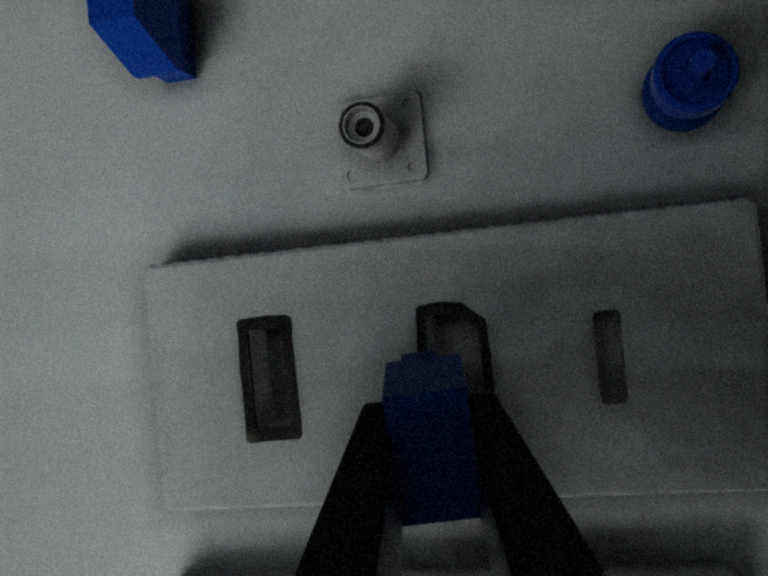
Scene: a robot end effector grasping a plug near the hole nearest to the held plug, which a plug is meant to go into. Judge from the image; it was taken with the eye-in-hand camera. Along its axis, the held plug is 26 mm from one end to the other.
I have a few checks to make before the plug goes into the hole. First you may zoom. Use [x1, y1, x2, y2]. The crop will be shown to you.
[290, 230, 540, 480]
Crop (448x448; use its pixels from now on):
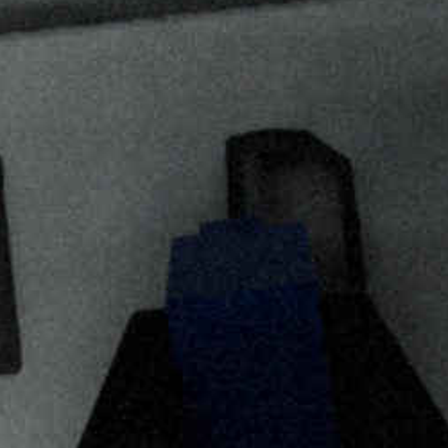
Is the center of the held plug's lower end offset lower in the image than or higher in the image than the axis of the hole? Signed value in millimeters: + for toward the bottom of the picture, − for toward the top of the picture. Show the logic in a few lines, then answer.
Leading end at (250, 294), hole at (293, 238)
Gap along the axis ≈ 4.5 mm
Pushed straight in, it lands at (257, 288)
Its miss has a component of 51.6 px toward the bottom of the picture
Scale that way ≈ 9.62 px/mm
Offset = 51.6 / 9.62 = 5.4 mm
Final answer: 5.4
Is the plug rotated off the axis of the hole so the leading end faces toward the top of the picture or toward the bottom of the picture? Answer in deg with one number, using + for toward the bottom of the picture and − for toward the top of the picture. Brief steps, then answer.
Leading end at (250, 294)
20 mm back along its center line: (255, 379)
If it were straight, that would be at (213, 327)
The difference has a component of 52.3 px toward the bottom of the picture
At about 11.51 px/mm, that's 52.3 / 11.51 = 4.5 mm
Its tail end leans asin(4.5 / 20) = 13° that way, so its leading end points toward the top of the picture
Final answer: -13
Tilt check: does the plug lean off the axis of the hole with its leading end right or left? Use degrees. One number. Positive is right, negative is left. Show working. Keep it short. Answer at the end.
Leading end at (250, 294)
20 mm back along its center line: (255, 379)
If it were straight, that would be at (213, 327)
The difference has a component of 40.9 px right
At about 11.36 px/mm, that's 40.9 / 11.36 = 3.6 mm
Its tail end leans asin(3.6 / 20) = 10° that way, so its leading end points left
Final answer: -10
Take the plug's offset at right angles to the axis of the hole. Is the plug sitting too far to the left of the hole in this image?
Yes
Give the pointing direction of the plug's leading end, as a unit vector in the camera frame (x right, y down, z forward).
[0.04, -0.23, 0.97]
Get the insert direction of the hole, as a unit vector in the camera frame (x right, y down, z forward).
[0.22, 0.00, 0.97]
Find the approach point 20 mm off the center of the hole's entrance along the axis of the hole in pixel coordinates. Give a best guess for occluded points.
(263, 260)
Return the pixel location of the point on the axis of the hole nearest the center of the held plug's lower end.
(287, 242)
